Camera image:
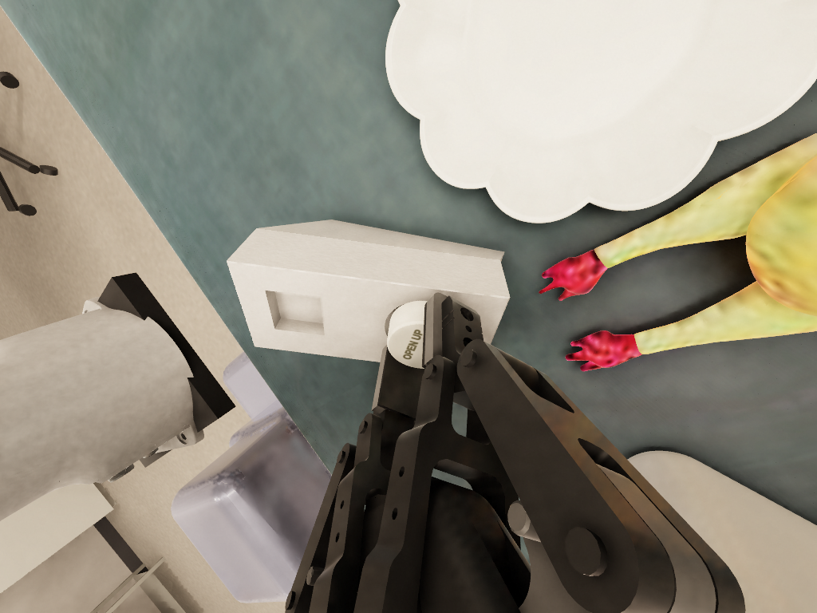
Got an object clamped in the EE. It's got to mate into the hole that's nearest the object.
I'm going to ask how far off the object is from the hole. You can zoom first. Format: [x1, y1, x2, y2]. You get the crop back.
[320, 240, 480, 400]
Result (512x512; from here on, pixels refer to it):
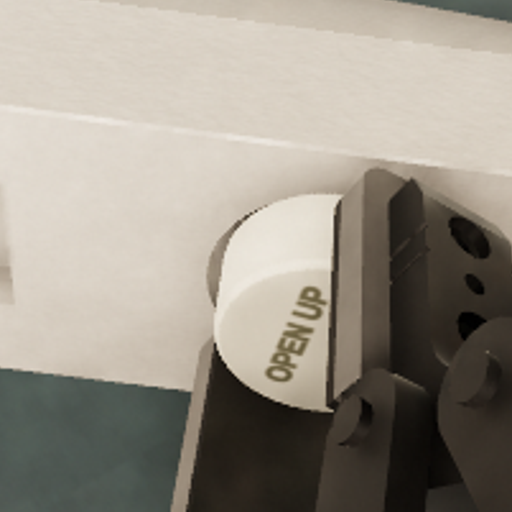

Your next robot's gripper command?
Shift the object 6.3 mm away from the camera. Then push it straight in.
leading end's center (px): (328, 274)
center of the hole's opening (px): (324, 287)
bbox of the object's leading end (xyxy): [224, 192, 435, 345]
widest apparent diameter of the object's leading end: 212 px
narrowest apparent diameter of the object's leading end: 151 px
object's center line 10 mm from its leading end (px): (324, 324)
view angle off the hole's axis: 45°
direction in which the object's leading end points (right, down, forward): [0.09, -0.66, 0.75]
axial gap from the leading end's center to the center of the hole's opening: 3.4 mm
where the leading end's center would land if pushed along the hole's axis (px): (329, 258)
